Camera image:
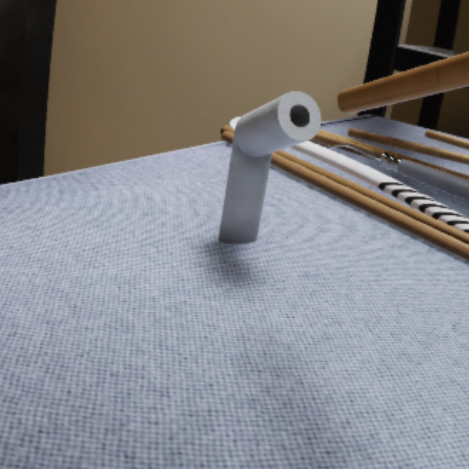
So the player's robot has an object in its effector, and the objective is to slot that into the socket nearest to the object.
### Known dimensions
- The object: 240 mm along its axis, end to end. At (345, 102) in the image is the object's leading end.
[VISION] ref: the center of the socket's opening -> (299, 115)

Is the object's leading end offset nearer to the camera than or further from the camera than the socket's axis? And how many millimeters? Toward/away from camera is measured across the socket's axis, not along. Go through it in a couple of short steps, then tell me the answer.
Leading end at (345, 102), socket at (299, 115)
Gap along the axis ≈ 28.6 mm
Pushed straight in, it lands at (289, 124)
Its miss has a component of 12.6 px nearer to the camera
Scale that way ≈ 2.7 px/mm
Offset = 12.6 / 2.7 = 4.7 mm
Final answer: 4.7 mm nearer
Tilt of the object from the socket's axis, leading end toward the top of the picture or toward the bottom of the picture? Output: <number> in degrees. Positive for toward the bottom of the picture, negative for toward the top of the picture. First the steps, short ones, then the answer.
Leading end at (345, 102)
30 mm back along its center line: (427, 80)
If it were straight, that would be at (425, 69)
The difference has a component of 10.5 px toward the bottom of the picture
At about 4.6 px/mm, that's 10.5 / 4.6 = 2.3 mm
Its rear end leans asin(2.3 / 30) = 4° that way, so its leading end points toward the top of the picture
Final answer: -4
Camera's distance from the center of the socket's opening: 16.9 cm
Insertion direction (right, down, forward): [-0.41, 0.22, 0.89]
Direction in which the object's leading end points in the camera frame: [-0.42, 0.14, 0.90]
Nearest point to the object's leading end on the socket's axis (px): (356, 92)
